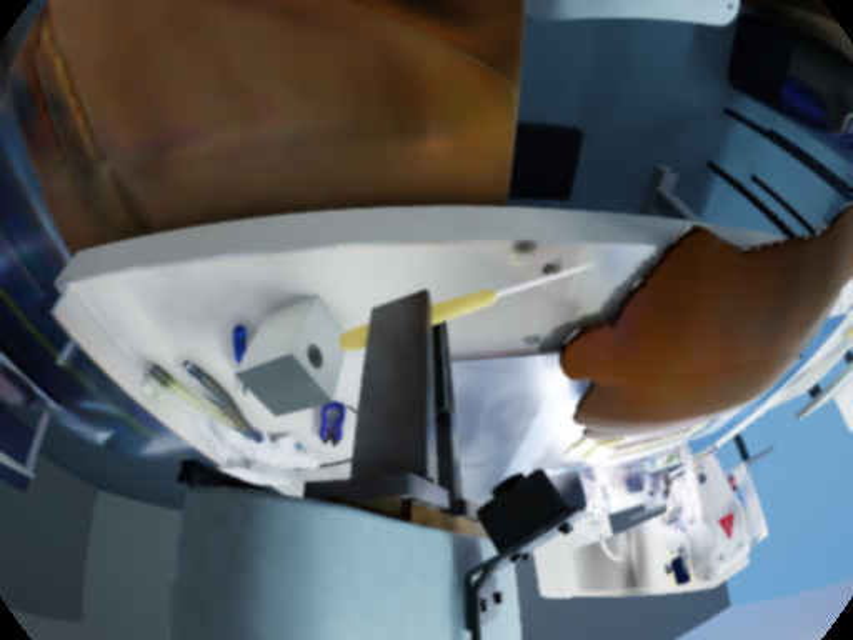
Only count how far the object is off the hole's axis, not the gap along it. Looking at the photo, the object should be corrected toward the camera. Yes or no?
No
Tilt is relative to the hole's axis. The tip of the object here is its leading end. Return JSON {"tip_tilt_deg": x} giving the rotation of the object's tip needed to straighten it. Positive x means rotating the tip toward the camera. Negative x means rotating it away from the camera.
{"tip_tilt_deg": 5}
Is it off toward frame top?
Yes
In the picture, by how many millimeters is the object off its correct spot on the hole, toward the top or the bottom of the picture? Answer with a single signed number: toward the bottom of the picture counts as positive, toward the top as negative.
-1.8 mm
